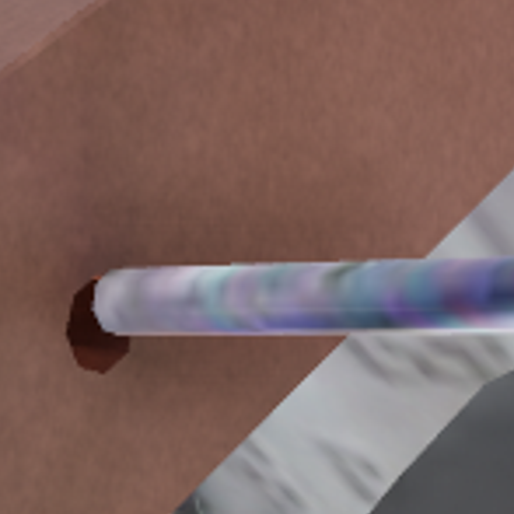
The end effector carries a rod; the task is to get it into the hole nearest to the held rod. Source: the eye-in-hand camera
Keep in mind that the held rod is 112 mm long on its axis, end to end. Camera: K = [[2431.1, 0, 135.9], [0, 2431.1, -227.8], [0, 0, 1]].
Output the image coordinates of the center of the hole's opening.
(101, 324)
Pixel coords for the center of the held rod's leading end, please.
(116, 302)
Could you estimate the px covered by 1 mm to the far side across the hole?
9.5
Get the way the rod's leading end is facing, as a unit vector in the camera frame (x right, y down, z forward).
[-0.71, 0.16, 0.69]
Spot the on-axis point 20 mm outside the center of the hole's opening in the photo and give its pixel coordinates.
(310, 351)
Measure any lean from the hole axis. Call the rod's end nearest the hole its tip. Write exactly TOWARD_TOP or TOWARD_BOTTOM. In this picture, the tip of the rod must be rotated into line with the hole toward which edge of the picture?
TOWARD_TOP
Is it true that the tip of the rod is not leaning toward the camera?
Yes
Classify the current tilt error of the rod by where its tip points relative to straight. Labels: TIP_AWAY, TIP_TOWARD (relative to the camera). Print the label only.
TIP_AWAY
